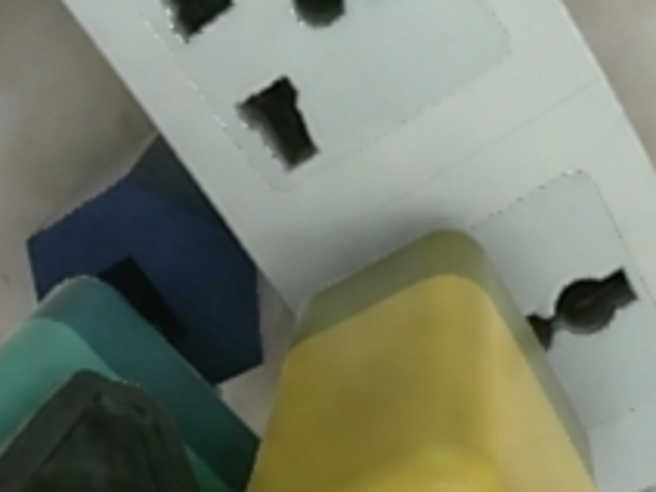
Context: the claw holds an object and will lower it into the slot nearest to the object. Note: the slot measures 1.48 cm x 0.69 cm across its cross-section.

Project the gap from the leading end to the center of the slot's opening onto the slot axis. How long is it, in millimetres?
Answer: 1.4 mm

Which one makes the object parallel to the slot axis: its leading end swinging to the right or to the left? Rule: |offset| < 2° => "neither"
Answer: left

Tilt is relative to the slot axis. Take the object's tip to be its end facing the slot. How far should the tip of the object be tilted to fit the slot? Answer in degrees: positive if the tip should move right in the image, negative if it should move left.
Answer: -5°

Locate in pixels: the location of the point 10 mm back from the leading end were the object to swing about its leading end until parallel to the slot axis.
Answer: [162, 400]

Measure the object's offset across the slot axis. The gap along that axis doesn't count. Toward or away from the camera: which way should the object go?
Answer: Toward the camera

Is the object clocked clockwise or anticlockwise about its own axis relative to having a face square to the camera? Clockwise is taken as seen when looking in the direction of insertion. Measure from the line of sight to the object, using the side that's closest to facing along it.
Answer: clockwise

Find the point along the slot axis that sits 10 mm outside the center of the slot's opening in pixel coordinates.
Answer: [122, 340]

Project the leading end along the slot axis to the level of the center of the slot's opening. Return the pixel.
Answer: [183, 356]

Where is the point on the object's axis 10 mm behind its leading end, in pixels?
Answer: [157, 396]

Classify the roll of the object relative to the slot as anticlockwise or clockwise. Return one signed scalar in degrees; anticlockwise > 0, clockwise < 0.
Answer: 12

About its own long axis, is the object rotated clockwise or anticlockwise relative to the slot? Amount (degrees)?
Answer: anticlockwise, 12°

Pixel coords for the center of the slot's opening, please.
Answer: [142, 304]

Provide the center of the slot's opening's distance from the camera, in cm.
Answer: 14.2 cm

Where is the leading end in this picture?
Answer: [181, 361]

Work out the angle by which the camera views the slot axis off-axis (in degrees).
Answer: 34°

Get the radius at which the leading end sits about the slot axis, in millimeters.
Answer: 10.2 mm
